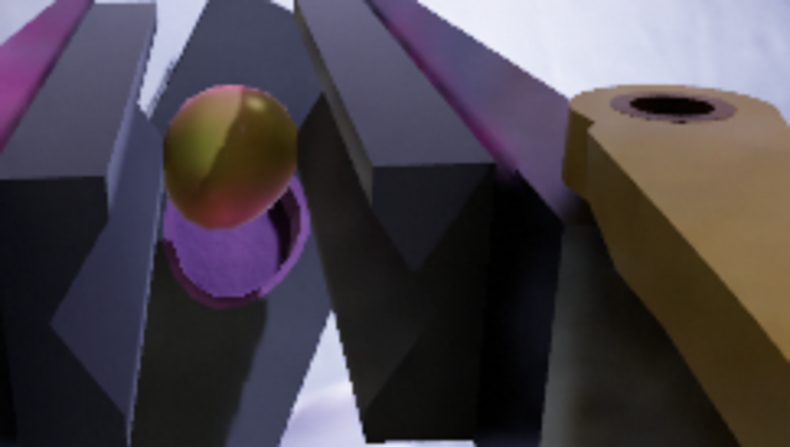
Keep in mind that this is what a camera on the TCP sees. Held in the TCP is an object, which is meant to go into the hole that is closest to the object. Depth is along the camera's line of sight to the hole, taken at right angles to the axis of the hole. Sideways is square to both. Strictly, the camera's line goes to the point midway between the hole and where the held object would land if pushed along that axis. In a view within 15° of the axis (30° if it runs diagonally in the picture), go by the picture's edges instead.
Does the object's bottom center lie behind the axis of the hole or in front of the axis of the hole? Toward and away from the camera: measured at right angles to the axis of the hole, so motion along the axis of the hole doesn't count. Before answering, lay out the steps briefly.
Bottom at (226, 169), hole at (237, 229)
Gap along the axis ≈ 22.2 mm
Pushed straight in, it lands at (199, 228)
Its miss has a component of 16.6 px toward the viewer
Scale that way ≈ 6.27 px/mm
Offset = 16.6 / 6.27 = 2.6 mm
So: in front

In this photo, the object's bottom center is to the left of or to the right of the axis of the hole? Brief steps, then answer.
Bottom at (226, 169), hole at (237, 229)
Gap along the axis ≈ 22.2 mm
Pushed straight in, it lands at (199, 228)
Its miss has a component of 34.1 px to the left
Scale that way ≈ 6.77 px/mm
Offset = 34.1 / 6.77 = 5.0 mm
So: left

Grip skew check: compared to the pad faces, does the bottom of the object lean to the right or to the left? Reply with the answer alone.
left

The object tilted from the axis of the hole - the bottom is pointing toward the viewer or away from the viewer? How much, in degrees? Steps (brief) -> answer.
If it were straight, the object would be seen about 25° from end-on
It's seen about 34° from end-on
Its top leans 34 - 25 = 9° away from the viewer, so its bottom points toward the viewer
So: toward, 9°

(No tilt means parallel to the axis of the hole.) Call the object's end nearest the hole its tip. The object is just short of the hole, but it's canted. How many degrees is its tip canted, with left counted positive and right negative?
-4°

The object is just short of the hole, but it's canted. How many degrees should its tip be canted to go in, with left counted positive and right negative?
+4°

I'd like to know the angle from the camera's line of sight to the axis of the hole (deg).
23°

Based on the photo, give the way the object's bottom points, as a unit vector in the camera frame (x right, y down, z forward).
[-0.16, 0.43, 0.89]

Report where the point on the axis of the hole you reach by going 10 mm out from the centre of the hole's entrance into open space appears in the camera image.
(251, 204)

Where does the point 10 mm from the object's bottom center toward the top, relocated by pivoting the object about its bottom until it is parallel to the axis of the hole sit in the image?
(242, 136)
